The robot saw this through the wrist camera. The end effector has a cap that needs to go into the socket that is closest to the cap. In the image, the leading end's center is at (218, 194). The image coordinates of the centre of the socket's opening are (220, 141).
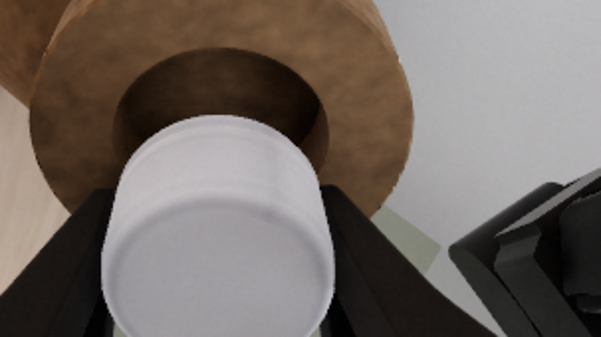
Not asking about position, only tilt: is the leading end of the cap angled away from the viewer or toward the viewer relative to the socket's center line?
Away
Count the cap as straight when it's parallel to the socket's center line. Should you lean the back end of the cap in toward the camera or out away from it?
away
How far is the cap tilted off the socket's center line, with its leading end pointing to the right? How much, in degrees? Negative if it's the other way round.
-1
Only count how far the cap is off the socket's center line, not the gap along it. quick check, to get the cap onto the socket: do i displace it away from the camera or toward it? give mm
toward the camera, 9 mm
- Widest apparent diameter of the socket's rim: 217 px
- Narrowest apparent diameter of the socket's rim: 174 px
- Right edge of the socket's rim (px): (328, 144)
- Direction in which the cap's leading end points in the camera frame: [0.00, -0.39, 0.92]
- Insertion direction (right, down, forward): [0.02, -0.48, 0.88]
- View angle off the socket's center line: 38 degrees
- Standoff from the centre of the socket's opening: 2 mm
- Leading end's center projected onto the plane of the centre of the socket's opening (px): (219, 184)
